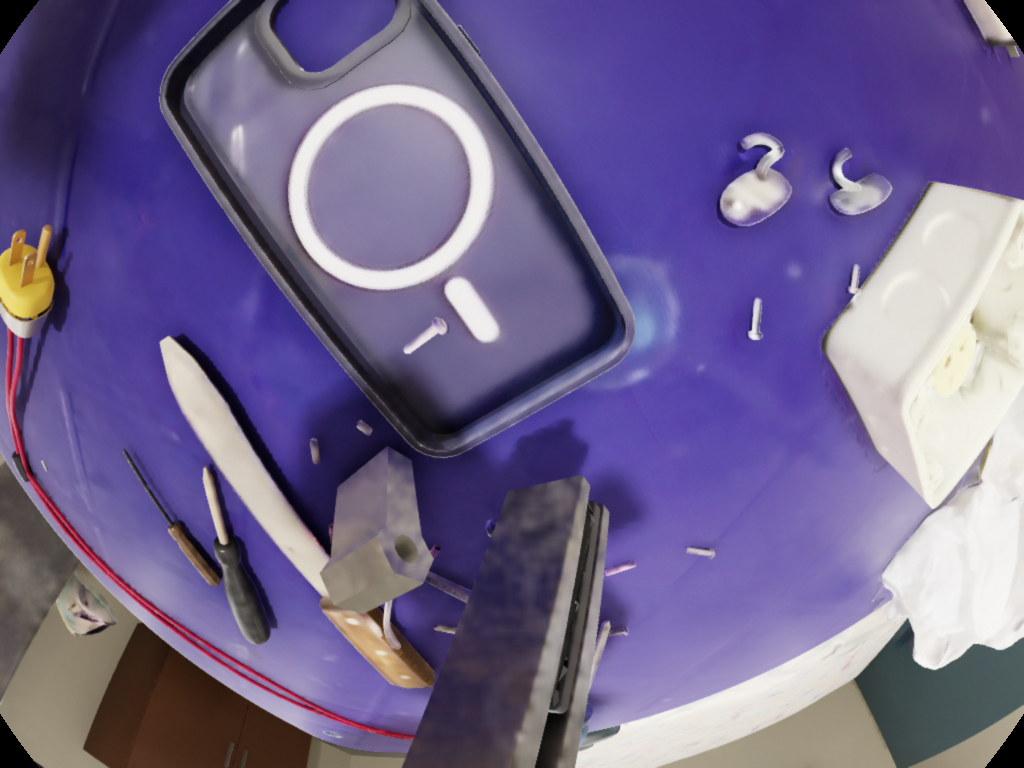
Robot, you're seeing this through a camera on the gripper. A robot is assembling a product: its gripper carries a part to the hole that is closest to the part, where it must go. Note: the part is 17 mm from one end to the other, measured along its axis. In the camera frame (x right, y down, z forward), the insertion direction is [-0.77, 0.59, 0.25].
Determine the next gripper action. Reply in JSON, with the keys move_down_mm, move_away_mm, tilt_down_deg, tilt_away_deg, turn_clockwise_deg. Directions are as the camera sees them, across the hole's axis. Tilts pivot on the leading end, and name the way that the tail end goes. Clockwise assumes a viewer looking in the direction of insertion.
{"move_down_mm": -7.2, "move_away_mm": -0.6, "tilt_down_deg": -10, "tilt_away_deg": 1, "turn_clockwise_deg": 0}
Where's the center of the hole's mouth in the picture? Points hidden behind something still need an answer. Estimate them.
(406, 548)
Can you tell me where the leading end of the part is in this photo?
(489, 530)
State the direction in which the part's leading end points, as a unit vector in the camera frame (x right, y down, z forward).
[-0.84, 0.44, 0.31]
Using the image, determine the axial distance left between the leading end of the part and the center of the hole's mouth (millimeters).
25.8
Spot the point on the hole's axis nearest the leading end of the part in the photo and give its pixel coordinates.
(473, 507)
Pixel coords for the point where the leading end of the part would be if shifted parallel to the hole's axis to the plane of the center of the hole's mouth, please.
(421, 569)
